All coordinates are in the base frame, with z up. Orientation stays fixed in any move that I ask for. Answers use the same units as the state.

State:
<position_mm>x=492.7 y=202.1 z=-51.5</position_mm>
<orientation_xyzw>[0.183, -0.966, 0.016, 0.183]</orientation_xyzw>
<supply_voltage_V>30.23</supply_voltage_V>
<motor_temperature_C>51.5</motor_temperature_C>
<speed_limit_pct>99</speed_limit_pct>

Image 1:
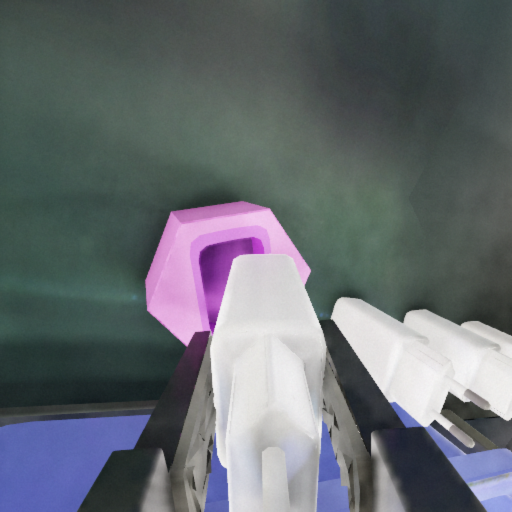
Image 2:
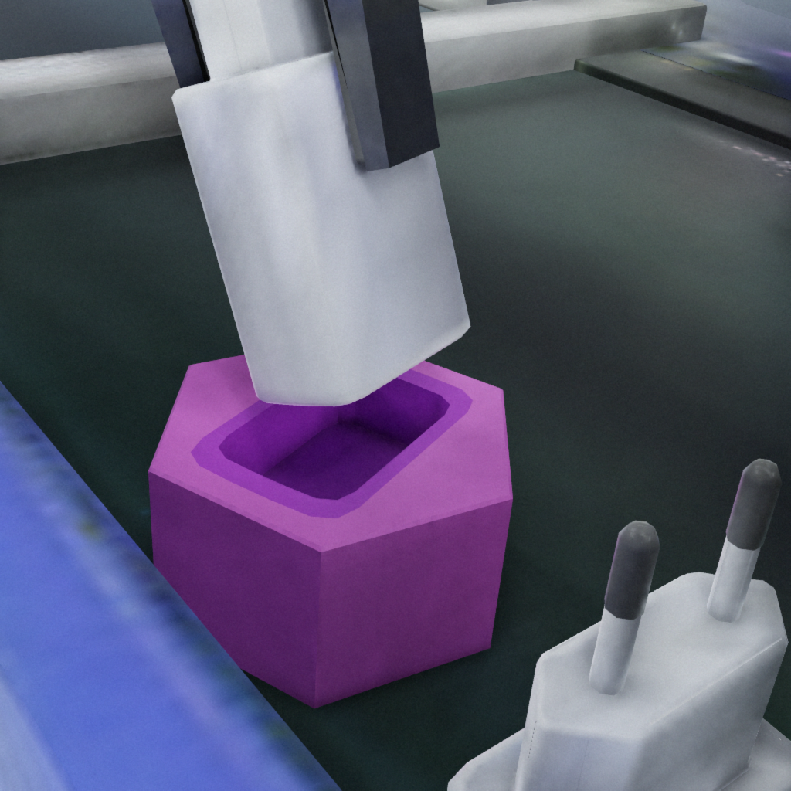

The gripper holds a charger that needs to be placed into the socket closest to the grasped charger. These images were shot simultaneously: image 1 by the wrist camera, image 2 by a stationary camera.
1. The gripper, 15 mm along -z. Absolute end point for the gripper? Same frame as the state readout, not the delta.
x=492.7 y=202.1 z=-66.5
